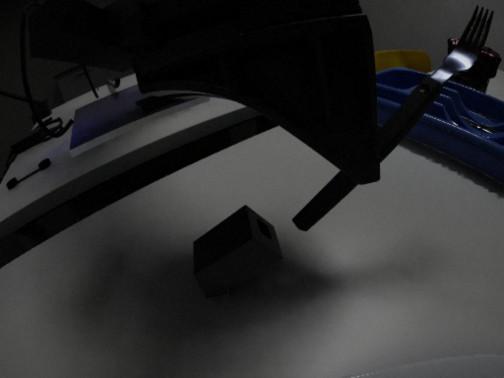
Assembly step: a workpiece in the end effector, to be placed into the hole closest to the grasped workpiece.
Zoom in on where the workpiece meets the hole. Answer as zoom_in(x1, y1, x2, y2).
zoom_in(250, 170, 370, 290)
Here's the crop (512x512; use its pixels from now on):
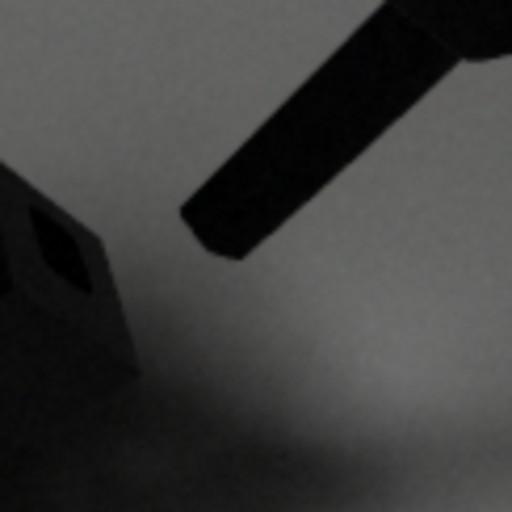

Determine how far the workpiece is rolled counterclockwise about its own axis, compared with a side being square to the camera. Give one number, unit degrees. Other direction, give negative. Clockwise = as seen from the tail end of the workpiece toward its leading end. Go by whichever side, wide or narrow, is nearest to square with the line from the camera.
-29

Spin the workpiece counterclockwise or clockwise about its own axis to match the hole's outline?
Clockwise

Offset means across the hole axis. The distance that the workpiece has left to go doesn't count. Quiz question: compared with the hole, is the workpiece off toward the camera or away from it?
Away from it

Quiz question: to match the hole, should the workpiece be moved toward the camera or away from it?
Toward it

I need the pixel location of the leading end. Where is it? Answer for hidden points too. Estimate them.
(207, 238)

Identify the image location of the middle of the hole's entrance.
(61, 250)

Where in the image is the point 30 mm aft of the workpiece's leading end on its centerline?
(374, 79)

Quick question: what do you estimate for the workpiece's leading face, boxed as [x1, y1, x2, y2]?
[176, 210, 236, 265]

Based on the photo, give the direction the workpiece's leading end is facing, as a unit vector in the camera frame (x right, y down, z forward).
[-0.66, 0.70, 0.27]

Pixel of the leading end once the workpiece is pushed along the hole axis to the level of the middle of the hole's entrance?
(105, 303)

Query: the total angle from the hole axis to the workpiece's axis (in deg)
10°
